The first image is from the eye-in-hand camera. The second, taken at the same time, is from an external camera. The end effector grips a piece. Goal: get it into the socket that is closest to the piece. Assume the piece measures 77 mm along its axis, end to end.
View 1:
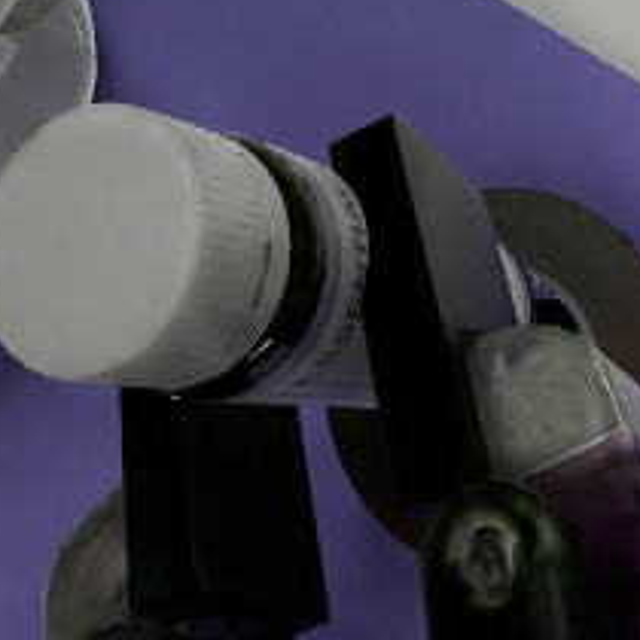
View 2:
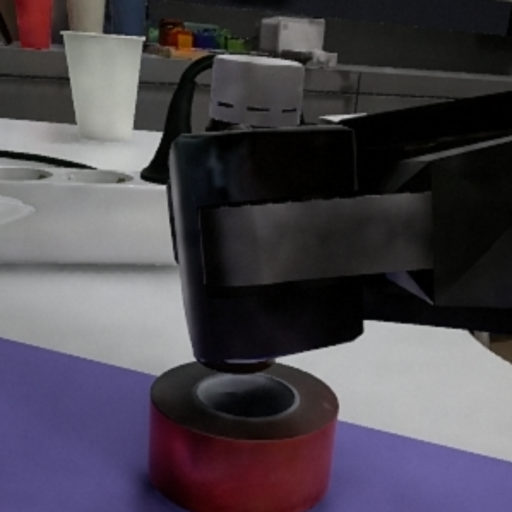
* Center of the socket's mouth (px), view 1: [494, 374]
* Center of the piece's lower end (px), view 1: [455, 317]
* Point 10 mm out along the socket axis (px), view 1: [468, 367]
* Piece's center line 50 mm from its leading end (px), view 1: [261, 274]
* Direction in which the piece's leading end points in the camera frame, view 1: [0.40, 0.27, 0.88]
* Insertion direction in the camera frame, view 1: [0.40, 0.32, 0.86]
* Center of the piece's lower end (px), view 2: [234, 357]
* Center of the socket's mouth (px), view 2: [247, 394]
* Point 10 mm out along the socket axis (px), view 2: [249, 360]
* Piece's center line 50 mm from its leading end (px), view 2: [249, 175]
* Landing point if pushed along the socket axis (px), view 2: [232, 384]
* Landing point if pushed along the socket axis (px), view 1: [477, 324]
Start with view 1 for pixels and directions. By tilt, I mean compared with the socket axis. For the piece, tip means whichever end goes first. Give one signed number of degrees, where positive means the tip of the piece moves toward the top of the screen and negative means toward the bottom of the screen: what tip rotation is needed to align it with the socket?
-3
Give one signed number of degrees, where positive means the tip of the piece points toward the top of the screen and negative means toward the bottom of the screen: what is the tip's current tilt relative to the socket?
3
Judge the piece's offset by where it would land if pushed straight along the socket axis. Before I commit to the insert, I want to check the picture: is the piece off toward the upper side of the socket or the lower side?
It's off toward the upper side in the picture.
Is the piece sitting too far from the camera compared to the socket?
Yes
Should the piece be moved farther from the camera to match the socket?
No
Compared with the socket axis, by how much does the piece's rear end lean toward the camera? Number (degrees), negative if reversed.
1
